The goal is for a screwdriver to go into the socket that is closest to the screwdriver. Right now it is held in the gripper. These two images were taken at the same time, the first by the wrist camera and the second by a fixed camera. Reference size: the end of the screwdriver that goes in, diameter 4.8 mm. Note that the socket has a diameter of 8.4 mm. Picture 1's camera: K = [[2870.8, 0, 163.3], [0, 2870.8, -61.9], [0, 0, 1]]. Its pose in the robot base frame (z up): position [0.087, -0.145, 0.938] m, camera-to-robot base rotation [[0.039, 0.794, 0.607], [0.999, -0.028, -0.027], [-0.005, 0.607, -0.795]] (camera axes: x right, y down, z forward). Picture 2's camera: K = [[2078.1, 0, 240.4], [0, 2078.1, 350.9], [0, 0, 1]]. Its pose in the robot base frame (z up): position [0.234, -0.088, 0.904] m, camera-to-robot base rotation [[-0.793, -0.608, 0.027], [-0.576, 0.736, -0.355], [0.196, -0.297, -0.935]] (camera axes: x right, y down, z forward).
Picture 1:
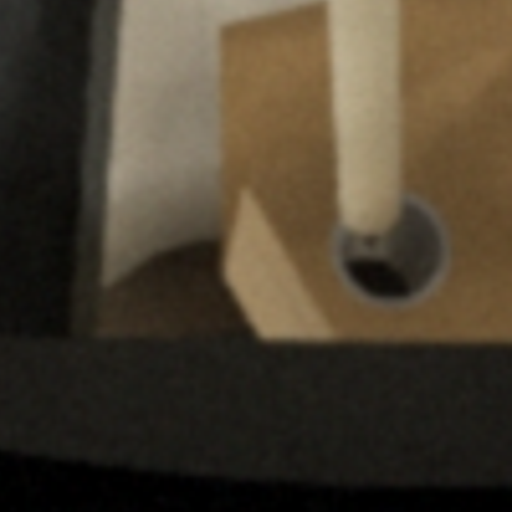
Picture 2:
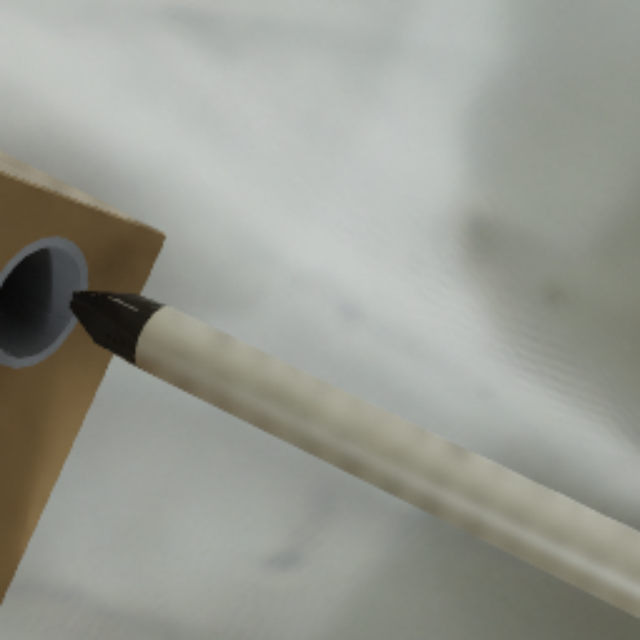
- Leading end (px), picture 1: (371, 239)
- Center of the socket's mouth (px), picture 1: (390, 248)
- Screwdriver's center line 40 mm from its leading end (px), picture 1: (366, 24)
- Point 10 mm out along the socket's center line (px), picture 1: (404, 221)
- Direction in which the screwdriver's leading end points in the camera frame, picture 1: [0.07, 0.47, 0.88]
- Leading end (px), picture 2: (75, 298)
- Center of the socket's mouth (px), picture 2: (37, 302)
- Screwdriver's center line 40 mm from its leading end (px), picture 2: (583, 549)
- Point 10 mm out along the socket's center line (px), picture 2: (137, 358)
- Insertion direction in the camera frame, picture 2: [-0.73, -0.39, 0.56]
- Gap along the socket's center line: 2.0 mm
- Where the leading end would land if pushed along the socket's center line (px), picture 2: (55, 287)
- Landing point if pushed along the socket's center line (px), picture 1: (369, 245)

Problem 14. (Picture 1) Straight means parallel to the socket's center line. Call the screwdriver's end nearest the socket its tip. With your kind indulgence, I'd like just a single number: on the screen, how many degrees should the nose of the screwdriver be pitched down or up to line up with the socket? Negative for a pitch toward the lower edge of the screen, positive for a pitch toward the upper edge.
+9°

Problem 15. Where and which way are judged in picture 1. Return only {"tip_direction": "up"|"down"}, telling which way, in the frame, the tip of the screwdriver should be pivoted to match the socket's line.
{"tip_direction": "up"}

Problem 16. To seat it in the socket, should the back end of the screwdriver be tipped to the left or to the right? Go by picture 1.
right

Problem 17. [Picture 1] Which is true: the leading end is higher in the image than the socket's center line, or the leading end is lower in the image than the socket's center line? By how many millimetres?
Higher, 0.3 mm

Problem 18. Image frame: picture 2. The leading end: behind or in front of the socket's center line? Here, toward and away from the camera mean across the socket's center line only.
Behind

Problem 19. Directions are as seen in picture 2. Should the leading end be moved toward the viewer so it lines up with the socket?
Yes
